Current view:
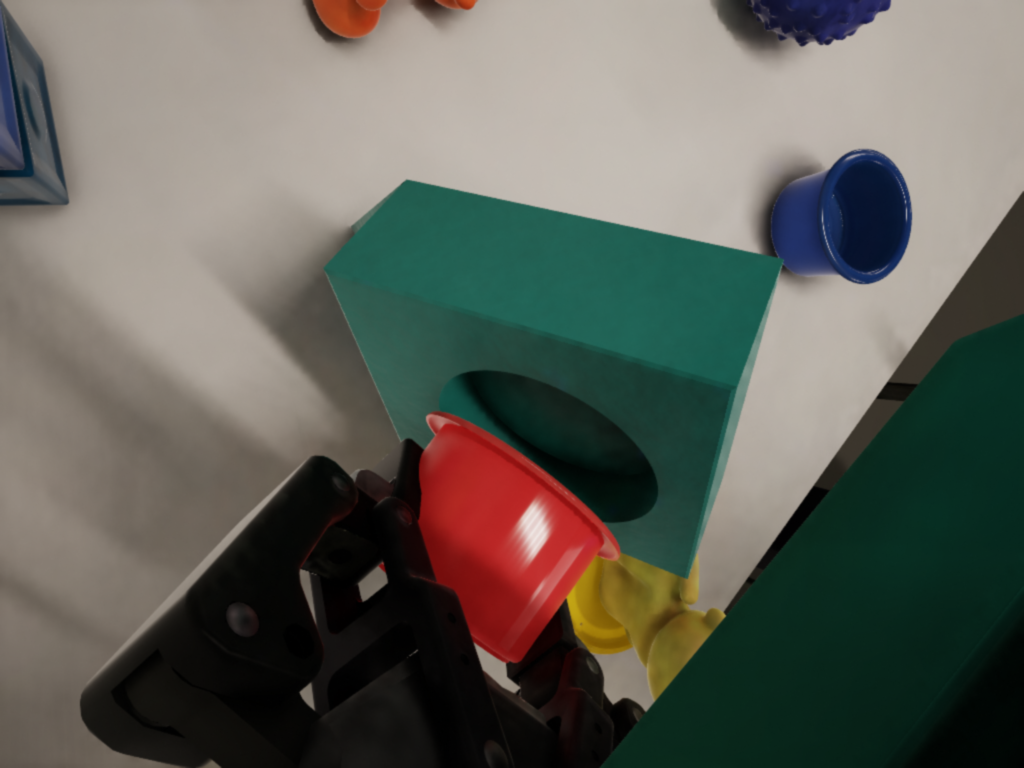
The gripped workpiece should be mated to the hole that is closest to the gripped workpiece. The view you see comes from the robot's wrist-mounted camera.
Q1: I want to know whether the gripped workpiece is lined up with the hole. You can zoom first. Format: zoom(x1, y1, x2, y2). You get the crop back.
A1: zoom(310, 210, 740, 640)
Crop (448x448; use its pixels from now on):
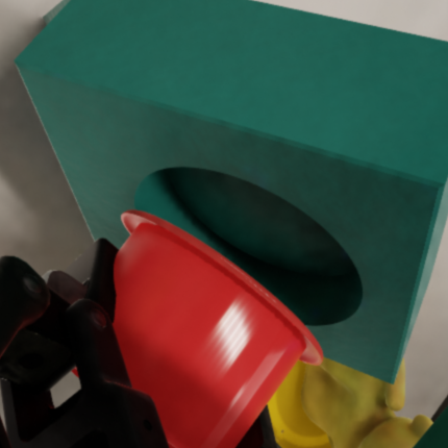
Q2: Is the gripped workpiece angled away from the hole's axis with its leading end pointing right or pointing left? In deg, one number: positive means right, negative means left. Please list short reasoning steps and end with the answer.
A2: Leading end at (223, 282)
30 mm back along its center line: (159, 369)
If it were straight, that would be at (173, 373)
The difference has a component of 14.8 px left
At about 3.69 px/mm, that's 14.8 / 3.69 = 4.0 mm
Its tail end leans asin(4.0 / 30) = 8° that way, so its leading end points right
Answer: 8
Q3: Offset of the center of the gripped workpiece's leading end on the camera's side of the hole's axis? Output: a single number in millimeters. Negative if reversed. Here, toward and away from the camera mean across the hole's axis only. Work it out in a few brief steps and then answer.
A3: Leading end at (223, 282), hole at (242, 253)
Gap along the axis ≈ 11.5 mm
Pushed straight in, it lands at (239, 251)
Its miss has a component of 0.2 px towards the camera
Scale that way ≈ 1.54 px/mm
Offset = 0.2 / 1.54 = 0.1 mm
Answer: 0.1
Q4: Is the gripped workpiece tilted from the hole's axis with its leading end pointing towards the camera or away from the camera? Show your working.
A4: If it were straight, the gripped workpiece would be seen about 66° from end-on
It's seen about 80° from end-on
Its tail end leans 80 - 66 = 14° away from the camera, so its leading end points towards the camera
Answer: Towards
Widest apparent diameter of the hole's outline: 252 px
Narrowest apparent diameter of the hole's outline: 116 px
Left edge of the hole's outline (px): (134, 194)
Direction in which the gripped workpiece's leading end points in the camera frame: [0.59, -0.76, 0.27]
